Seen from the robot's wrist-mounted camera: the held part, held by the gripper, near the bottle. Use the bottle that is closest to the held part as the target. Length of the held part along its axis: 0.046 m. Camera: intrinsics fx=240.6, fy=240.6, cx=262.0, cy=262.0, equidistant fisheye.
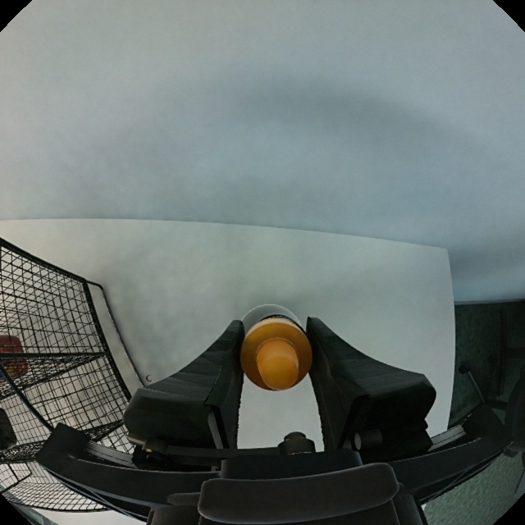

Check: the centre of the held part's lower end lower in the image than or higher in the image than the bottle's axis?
lower
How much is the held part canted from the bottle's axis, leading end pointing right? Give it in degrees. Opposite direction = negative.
5
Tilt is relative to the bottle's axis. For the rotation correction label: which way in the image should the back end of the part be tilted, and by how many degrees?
Right, 5°
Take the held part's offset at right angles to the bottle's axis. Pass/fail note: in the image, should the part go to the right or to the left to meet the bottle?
To the right
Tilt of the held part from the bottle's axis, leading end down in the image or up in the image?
up
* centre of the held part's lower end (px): [274, 349]
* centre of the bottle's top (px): [285, 343]
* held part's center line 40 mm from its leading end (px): [280, 372]
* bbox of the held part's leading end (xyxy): [242, 318, 307, 380]
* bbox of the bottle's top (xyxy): [261, 320, 307, 365]
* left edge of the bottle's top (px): [261, 343]
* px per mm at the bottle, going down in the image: 1.8
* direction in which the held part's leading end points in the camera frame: [0.01, 0.17, 0.98]
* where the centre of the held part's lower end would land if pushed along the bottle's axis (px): [271, 347]
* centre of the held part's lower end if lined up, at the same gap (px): [289, 344]
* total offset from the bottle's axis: 7.8 mm
